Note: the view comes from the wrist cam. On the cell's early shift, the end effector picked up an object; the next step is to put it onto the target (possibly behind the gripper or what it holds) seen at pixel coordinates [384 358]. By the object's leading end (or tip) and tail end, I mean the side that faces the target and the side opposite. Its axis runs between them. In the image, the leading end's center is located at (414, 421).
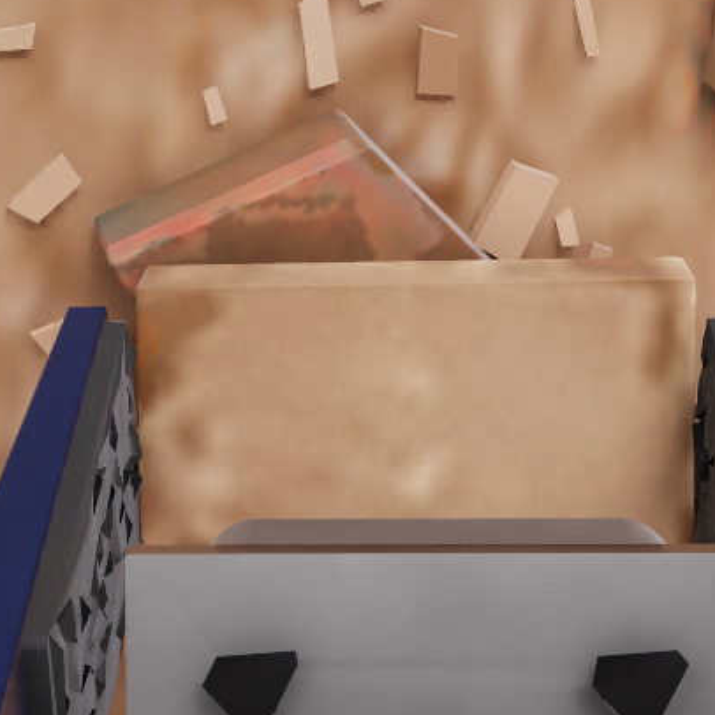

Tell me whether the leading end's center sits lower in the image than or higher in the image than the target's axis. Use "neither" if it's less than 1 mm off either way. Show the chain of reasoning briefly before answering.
Leading end at (414, 421), target at (384, 358)
Gap along the axis ≈ 14.3 mm
Pushed straight on, it lands at (378, 364)
Its miss has a component of 4.7 px down in the image
Scale that way ≈ 8.44 px/mm
Offset = 4.7 / 8.44 = 0.6 mm
=> neither
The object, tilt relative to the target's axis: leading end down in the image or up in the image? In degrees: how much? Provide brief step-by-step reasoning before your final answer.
Leading end at (414, 421)
10 mm back along its center line: (415, 456)
If it were straight, that would be at (442, 466)
The difference has a component of 11.6 px up in the image
At about 9.2 px/mm, that's 11.6 / 9.2 = 1.3 mm
Its tail end leans asin(1.3 / 10) = 7° that way, so its leading end points down in the image
=> down, 7°
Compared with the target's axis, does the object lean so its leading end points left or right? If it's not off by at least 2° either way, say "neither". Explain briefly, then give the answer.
Leading end at (414, 421)
10 mm back along its center line: (415, 456)
If it were straight, that would be at (442, 466)
The difference has a component of 25.7 px left
At about 10.01 px/mm, that's 25.7 / 10.01 = 2.6 mm
Its tail end leans asin(2.6 / 10) = 15° that way, so its leading end points right
=> right
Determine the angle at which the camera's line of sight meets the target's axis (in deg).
29°
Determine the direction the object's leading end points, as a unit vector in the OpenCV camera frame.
[0.01, -0.25, 0.97]
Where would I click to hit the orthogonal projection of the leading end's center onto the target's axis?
(421, 416)
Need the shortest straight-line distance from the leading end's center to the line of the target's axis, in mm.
0.9 mm
